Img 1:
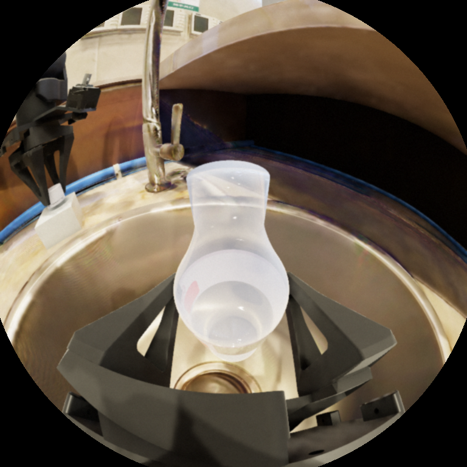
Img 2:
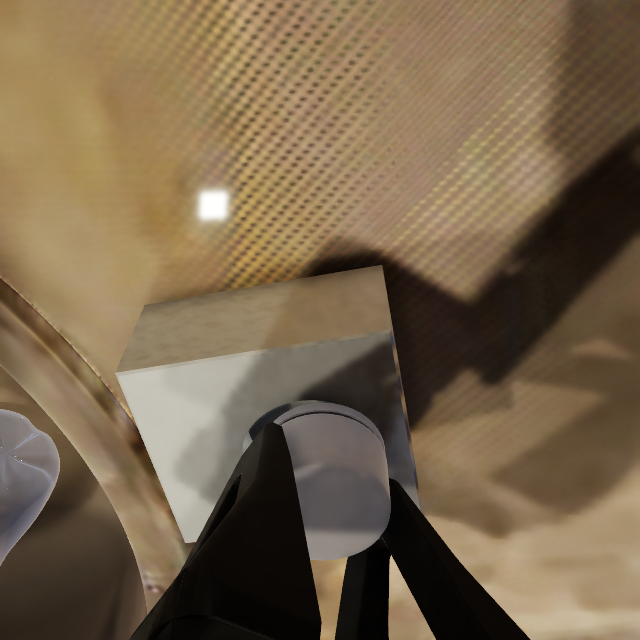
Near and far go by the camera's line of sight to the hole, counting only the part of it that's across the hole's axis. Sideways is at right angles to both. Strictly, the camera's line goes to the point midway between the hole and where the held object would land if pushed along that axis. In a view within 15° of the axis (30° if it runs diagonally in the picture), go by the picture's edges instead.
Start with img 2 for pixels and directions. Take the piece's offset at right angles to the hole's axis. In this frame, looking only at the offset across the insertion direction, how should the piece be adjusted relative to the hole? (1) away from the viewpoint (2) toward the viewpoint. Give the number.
1

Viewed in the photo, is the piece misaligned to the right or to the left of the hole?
Right
